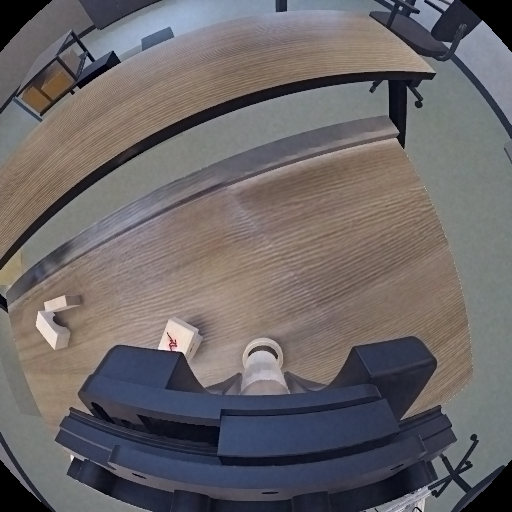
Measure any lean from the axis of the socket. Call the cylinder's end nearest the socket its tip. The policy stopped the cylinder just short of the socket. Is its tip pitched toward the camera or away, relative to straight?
Its tip is pitched away from the camera.
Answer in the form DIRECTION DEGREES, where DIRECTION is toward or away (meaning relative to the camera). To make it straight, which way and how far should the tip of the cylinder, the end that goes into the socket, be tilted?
toward 7
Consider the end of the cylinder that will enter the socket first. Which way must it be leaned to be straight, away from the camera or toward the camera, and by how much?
Toward the camera, 7°
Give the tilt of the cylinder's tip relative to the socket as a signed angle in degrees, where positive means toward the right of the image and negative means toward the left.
-2°
